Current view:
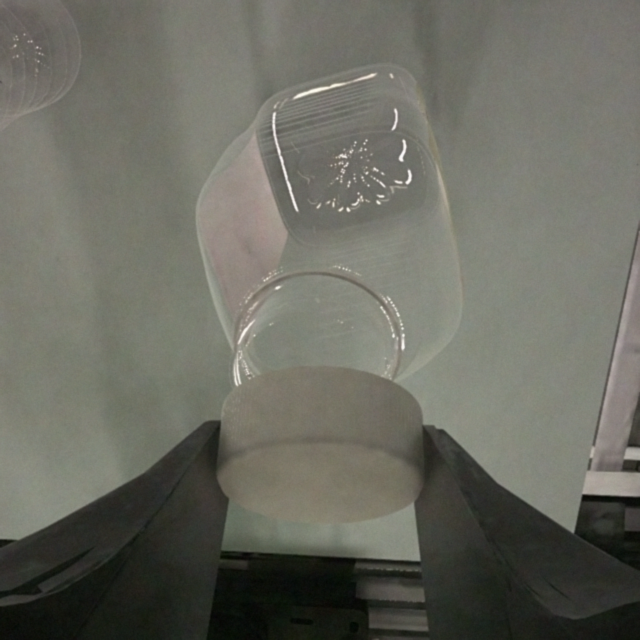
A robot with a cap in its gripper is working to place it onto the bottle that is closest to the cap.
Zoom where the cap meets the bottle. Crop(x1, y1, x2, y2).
crop(190, 210, 550, 570)
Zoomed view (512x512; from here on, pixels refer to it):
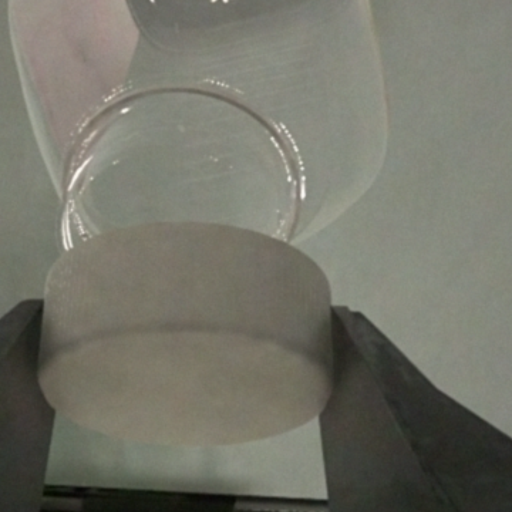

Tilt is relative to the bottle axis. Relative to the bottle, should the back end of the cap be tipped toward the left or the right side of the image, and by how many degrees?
Toward the left side, 6 degrees

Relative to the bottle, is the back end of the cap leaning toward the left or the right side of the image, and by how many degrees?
Toward the right side, 6 degrees

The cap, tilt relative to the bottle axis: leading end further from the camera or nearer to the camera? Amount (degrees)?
26 degrees nearer

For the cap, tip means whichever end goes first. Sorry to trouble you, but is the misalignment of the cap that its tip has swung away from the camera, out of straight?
No

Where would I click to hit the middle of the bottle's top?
(172, 244)

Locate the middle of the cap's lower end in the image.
(188, 296)

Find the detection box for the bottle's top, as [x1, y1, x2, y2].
[60, 143, 286, 336]

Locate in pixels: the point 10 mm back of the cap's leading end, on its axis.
(186, 358)

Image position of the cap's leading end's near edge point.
(209, 221)

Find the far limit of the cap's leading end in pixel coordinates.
(171, 356)

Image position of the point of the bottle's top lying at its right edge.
(286, 262)

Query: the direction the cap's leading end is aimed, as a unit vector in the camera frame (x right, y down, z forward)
[0.03, -0.81, 0.59]

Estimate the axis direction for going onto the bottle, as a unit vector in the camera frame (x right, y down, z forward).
[0.08, -0.46, 0.88]

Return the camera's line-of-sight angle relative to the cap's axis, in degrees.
62

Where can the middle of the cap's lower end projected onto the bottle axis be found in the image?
(164, 293)

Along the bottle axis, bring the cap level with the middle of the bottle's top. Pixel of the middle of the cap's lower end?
(194, 247)
